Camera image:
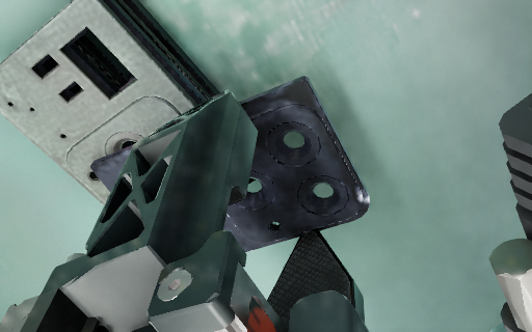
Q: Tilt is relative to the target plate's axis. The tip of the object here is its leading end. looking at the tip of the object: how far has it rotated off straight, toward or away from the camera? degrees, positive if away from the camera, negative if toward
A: -2.7°

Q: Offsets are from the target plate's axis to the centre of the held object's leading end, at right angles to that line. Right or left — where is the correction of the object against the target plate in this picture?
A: Left

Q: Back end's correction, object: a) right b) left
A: a

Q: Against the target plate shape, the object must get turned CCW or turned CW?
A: CCW

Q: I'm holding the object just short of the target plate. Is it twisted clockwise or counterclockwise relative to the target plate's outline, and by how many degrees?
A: Clockwise, 9.4 degrees.
